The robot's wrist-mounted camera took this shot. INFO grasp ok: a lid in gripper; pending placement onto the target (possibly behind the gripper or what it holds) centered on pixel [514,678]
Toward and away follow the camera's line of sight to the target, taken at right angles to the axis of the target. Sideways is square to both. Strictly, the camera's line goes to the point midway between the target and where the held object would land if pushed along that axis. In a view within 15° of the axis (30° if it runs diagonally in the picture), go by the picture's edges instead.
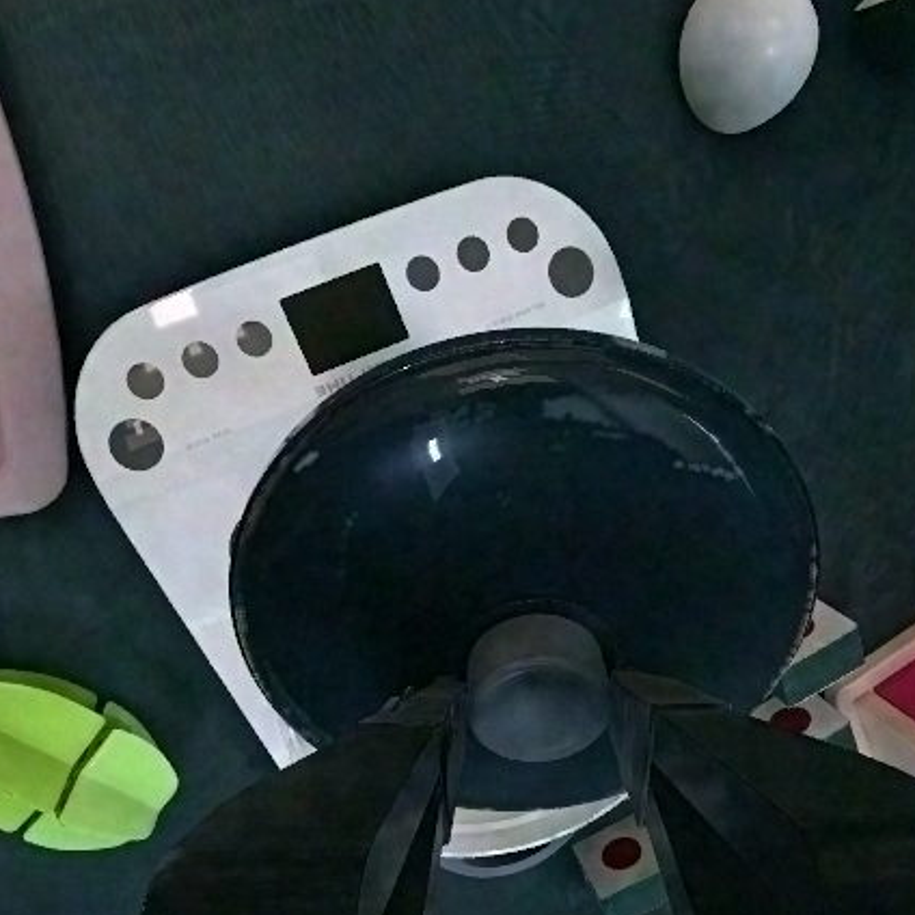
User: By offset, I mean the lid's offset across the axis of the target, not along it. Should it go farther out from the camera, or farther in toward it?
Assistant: Farther out from the camera, 29.3 mm.
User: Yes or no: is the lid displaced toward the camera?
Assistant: Yes
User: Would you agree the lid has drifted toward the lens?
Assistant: Yes
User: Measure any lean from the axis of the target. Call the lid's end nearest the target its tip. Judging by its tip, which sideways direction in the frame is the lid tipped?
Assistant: Right
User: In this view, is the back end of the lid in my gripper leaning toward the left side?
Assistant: Yes
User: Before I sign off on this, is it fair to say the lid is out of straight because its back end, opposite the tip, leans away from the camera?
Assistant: Yes
